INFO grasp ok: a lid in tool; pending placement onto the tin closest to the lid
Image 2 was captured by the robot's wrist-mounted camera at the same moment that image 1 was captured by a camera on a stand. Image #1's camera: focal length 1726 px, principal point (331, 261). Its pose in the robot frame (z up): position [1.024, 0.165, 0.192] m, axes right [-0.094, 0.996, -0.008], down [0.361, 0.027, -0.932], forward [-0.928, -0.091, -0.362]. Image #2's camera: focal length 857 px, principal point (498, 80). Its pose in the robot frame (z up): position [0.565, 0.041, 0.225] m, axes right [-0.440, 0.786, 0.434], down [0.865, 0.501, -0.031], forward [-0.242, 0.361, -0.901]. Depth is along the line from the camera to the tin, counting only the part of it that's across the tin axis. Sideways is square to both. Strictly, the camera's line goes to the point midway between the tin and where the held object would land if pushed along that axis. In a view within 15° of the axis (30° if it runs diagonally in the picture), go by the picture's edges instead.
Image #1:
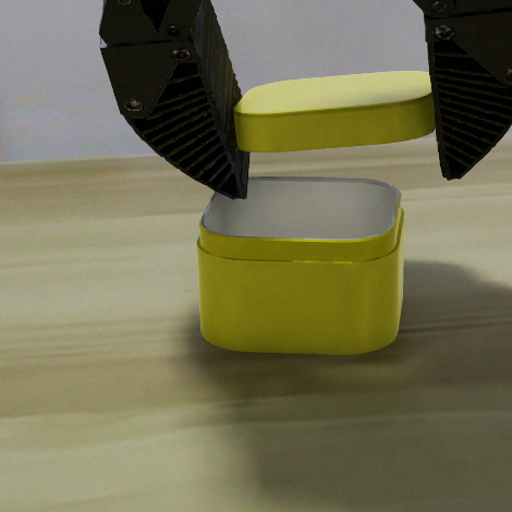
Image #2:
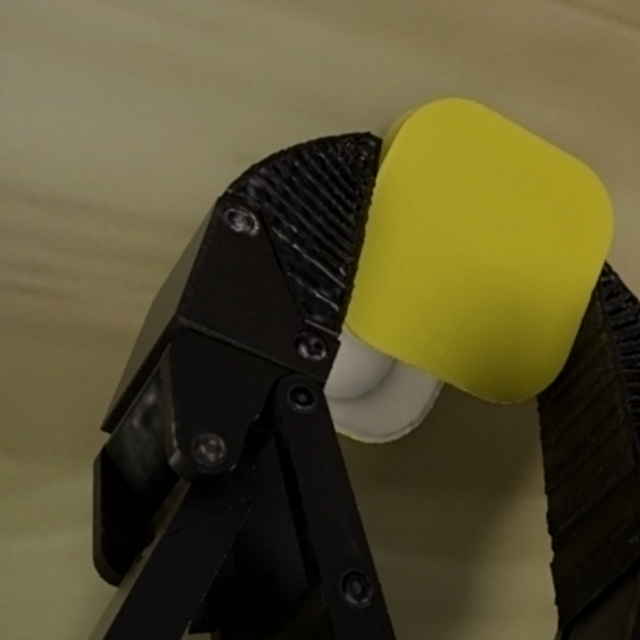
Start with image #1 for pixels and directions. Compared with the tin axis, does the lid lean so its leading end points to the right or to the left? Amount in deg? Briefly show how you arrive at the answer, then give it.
Leading end at (340, 128)
10 mm back along its center line: (336, 94)
If it were straight, that would be at (339, 94)
The difference has a component of 3.2 px to the left
At about 3.53 px/mm, that's 3.2 / 3.53 = 0.9 mm
Its tail end leans asin(0.9 / 10) = 5° that way, so its leading end points to the right
Answer: 5° right
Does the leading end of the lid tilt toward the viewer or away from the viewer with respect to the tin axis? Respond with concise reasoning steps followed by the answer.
Leading end at (340, 128)
10 mm back along its center line: (336, 94)
If it were straight, that would be at (339, 94)
The difference has a component of 1.0 px away from the viewer
At about 0.96 px/mm, that's 1.0 / 0.96 = 1.0 mm
Its tail end leans asin(1.0 / 10) = 6° that way, so its leading end points toward the viewer
Answer: Toward
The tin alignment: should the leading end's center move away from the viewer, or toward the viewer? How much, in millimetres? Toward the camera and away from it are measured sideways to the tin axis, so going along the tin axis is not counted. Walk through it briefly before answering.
Image #1: leading end at (340, 128), tin at (302, 206)
Image #2: leading end at (465, 247), tin at (364, 309)
Let g be the gap along the axis, d the offset away from image #1's camera, and s the offset to the right in image #1
s ≈ 10.8 mm
In image #1 it looks 21.9 mm out along the axis: 0.94 g + 0.33 d = 21.9
In image #2 it looks -23.1 mm across the axis (down is positive): -0.97 d - 0.25 s = -23.1
Solving: g = 15.9 mm, d = 21.0 mm
Answer: 21.0 mm toward
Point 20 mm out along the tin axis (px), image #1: (301, 136)
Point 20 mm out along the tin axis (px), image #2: (393, 329)
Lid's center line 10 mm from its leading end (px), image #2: (482, 247)
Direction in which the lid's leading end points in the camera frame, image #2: [-0.39, 0.17, 0.90]
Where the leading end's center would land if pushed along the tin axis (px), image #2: (439, 237)
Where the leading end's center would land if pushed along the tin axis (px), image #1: (340, 181)
